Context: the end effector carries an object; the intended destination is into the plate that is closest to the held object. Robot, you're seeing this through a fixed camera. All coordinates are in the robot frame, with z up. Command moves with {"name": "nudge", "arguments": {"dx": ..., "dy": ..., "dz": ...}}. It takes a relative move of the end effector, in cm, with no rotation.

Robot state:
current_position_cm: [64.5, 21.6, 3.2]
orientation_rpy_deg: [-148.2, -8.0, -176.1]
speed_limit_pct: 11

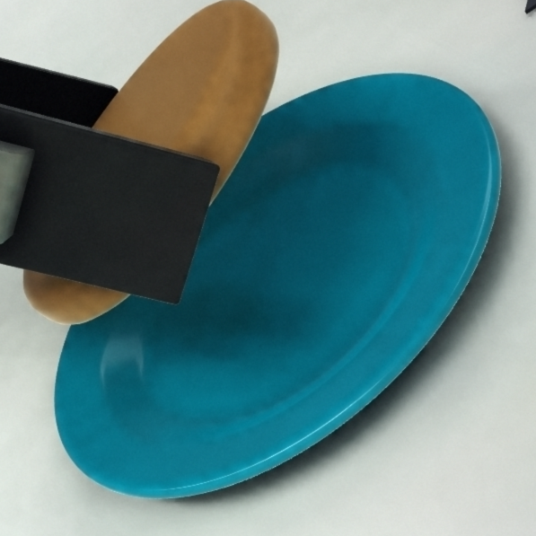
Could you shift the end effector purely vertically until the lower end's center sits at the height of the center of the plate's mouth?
{"name": "nudge", "arguments": {"dx": 0.0, "dy": 0.0, "dz": -2.6}}
